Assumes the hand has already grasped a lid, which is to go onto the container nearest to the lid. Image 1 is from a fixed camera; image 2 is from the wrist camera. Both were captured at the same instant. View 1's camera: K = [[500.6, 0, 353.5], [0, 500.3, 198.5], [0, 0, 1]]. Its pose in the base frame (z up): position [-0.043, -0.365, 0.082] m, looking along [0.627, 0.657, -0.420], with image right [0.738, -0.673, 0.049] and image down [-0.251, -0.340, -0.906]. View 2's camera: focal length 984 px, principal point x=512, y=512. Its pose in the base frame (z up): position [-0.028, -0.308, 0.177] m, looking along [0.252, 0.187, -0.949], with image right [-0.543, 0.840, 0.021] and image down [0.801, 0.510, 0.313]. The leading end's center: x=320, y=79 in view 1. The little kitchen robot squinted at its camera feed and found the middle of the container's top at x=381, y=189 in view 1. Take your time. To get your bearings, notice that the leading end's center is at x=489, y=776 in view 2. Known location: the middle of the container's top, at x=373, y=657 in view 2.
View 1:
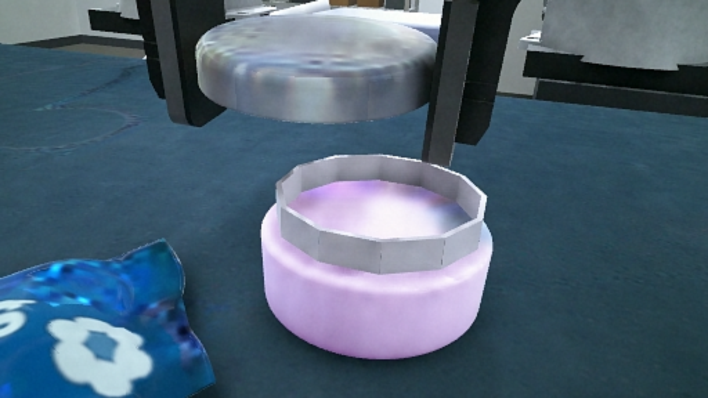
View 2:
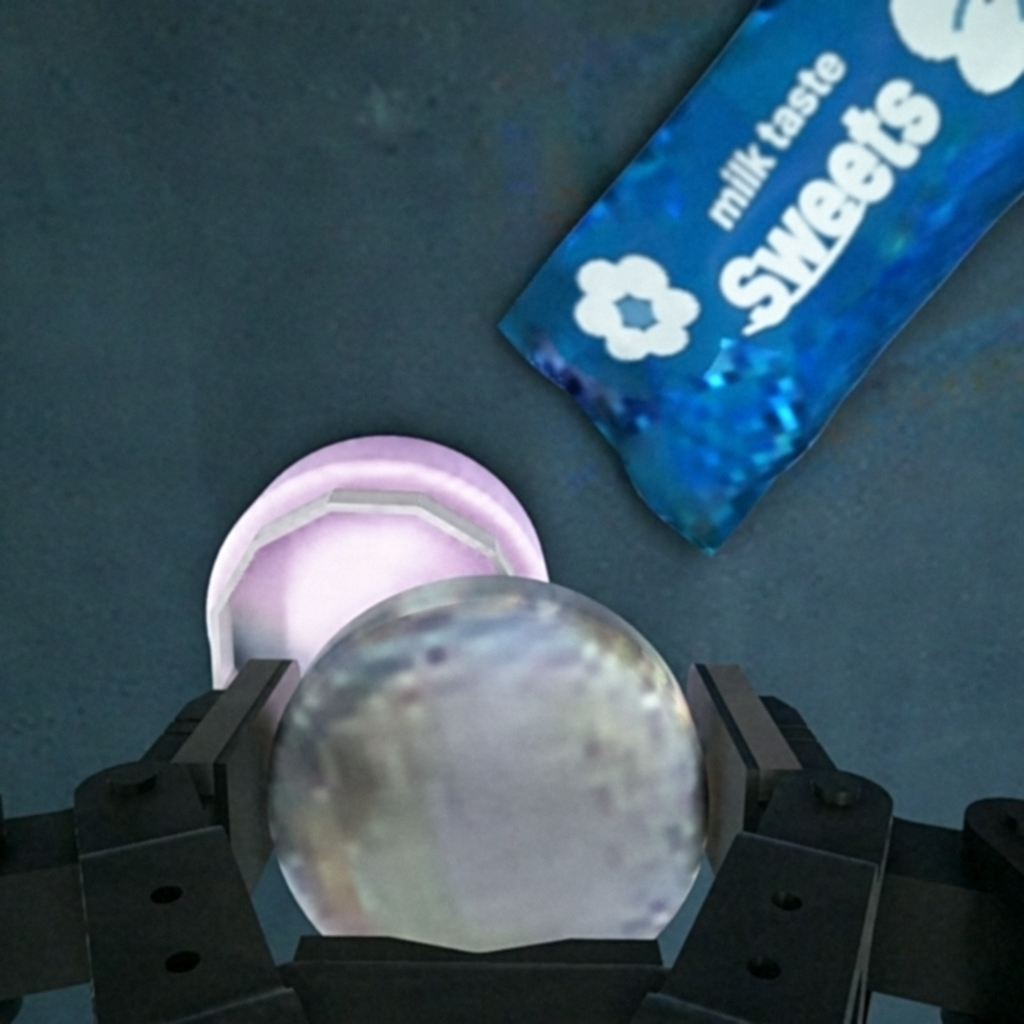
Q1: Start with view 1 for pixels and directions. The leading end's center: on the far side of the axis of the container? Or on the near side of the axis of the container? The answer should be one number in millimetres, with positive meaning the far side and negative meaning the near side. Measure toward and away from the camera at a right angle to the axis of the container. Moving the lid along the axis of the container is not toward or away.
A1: 11
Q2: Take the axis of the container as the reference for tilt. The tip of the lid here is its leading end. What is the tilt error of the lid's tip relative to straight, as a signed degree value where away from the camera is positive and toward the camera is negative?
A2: +5.7°
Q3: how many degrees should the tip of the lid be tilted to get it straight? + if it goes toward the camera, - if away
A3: +5.7°
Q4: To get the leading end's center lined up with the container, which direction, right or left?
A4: Right
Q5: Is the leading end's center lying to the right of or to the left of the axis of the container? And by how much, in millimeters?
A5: Left, 17 mm
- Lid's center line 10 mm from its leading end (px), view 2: x=488, y=813
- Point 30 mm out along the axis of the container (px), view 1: x=390, y=71
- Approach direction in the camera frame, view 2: [-0.02, -0.31, 0.95]
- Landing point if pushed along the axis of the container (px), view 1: x=318, y=170
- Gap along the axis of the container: 25 mm
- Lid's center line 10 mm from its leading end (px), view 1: x=320, y=39
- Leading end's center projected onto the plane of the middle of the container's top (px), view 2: x=489, y=691
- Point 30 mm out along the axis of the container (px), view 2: x=348, y=758
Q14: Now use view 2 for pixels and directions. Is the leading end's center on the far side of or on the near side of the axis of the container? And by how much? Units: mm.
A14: Far side, 4 mm
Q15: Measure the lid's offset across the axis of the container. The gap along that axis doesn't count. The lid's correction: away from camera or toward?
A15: Toward the camera.
